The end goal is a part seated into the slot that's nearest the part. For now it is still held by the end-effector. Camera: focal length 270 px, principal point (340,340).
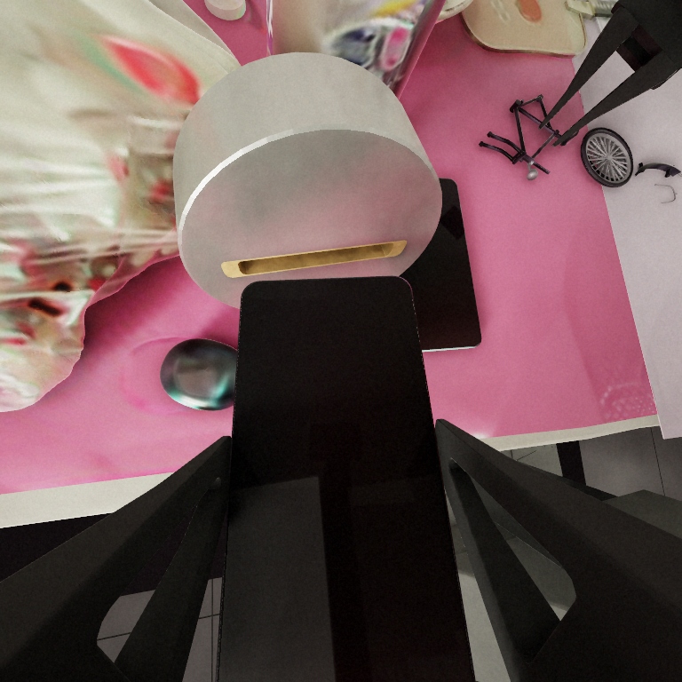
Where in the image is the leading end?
(327,280)

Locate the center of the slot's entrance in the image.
(320,258)

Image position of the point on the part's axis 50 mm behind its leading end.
(332,382)

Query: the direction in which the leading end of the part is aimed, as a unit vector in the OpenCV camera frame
[-0.06, -0.95, 0.32]

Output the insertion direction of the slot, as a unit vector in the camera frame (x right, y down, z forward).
[-0.25, -0.92, 0.31]

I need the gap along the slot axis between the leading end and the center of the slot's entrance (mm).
18.6 mm

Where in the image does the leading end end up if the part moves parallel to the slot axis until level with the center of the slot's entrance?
(319,250)

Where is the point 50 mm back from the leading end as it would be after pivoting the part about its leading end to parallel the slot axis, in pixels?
(354,378)

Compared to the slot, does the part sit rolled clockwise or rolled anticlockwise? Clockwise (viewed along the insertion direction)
Anticlockwise

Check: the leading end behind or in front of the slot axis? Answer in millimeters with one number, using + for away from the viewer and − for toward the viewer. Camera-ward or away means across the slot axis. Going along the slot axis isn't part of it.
-7.1

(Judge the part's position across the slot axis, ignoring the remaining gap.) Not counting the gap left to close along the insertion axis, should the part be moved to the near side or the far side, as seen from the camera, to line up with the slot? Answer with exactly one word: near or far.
far

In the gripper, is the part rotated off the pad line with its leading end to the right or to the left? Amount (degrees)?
Left, 1 degree

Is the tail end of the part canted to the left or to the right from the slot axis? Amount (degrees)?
Left, 11 degrees
